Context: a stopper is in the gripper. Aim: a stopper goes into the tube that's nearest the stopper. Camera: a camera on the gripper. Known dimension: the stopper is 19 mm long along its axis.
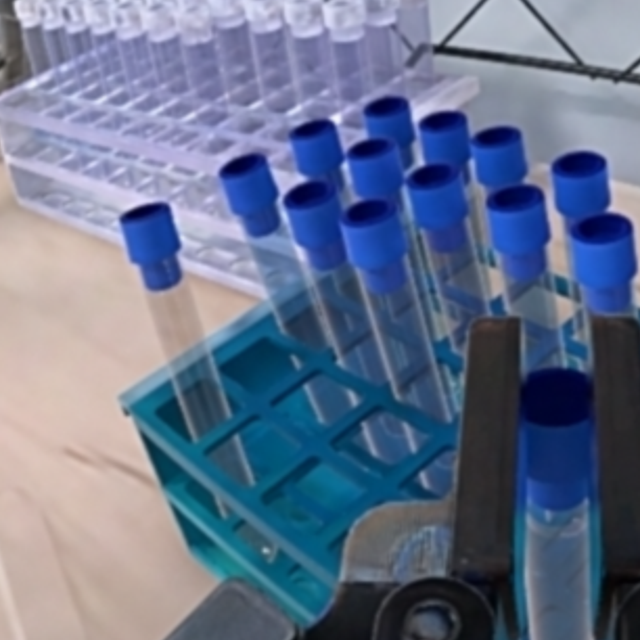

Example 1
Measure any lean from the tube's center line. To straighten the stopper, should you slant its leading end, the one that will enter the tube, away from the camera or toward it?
away

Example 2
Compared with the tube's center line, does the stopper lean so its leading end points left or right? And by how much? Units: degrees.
Left, 1 deg
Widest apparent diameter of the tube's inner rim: 65 px
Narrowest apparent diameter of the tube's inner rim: 49 px
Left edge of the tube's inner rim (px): [524, 503]
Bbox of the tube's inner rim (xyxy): [525, 478, 590, 527]
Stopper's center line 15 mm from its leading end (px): [556, 416]
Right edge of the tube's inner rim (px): [590, 500]
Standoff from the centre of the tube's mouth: 2.7 mm
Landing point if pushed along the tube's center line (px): [558, 502]
